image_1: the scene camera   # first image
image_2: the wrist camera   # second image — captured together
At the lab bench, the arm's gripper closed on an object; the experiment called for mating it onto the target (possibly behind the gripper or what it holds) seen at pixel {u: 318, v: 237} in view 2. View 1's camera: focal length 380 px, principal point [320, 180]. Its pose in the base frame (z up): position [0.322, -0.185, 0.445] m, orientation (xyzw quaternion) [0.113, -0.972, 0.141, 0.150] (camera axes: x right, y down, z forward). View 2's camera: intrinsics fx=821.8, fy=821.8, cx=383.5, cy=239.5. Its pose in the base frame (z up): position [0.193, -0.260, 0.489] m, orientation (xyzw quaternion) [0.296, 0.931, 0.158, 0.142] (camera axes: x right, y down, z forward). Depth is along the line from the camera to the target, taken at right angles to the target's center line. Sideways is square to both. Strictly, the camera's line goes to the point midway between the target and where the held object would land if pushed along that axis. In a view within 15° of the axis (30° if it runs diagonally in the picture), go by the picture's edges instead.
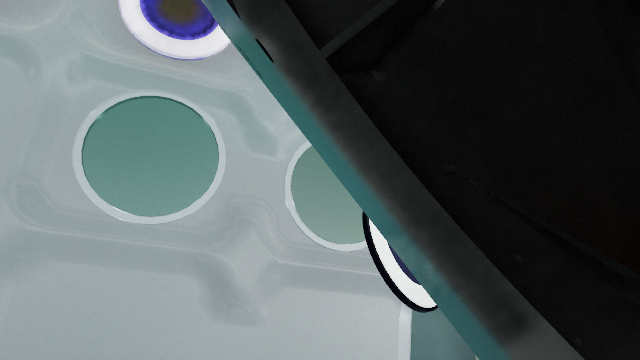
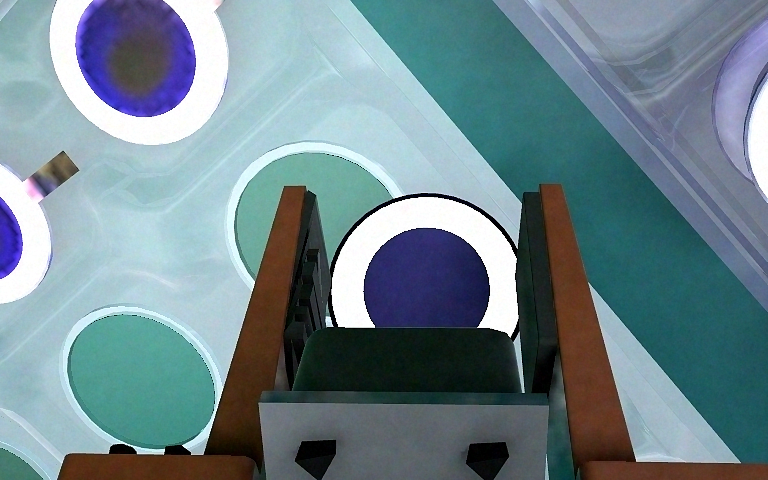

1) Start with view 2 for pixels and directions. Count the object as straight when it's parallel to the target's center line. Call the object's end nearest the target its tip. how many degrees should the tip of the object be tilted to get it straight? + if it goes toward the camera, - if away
+34°
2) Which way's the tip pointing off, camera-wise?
Away from the camera.
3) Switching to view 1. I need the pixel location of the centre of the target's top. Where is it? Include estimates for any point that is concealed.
[344, 189]
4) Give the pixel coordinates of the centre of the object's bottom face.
[402, 249]
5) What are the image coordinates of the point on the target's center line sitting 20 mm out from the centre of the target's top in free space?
[367, 176]
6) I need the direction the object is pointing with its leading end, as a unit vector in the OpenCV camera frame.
[-0.71, 0.47, 0.52]
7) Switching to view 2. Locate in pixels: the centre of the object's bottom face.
[426, 290]
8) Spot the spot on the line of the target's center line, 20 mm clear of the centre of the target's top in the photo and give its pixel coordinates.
[296, 272]
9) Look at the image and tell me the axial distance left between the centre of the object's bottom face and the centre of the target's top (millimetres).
14.8
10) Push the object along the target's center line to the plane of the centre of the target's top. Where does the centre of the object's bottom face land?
[434, 263]
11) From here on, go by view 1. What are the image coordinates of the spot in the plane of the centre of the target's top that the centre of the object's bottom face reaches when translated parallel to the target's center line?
[382, 252]
